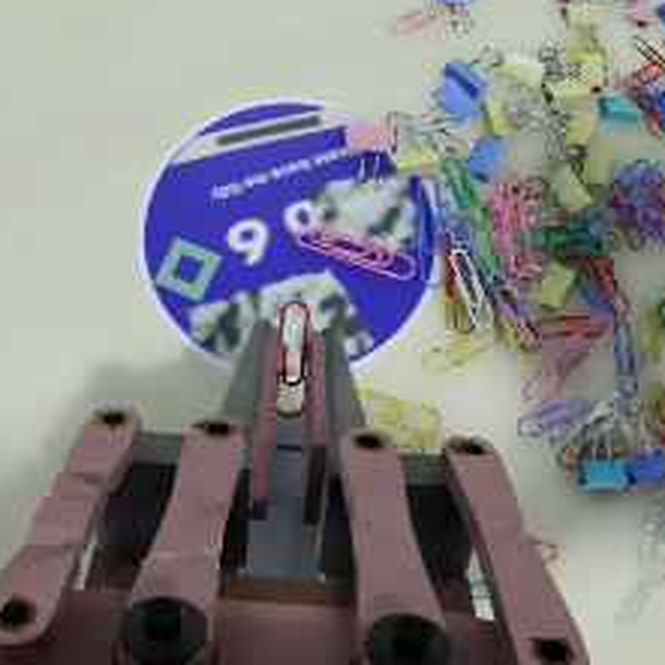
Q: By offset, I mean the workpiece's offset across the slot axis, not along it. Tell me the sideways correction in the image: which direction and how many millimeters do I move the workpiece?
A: Right, 2.7 mm

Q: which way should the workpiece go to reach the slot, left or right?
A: right
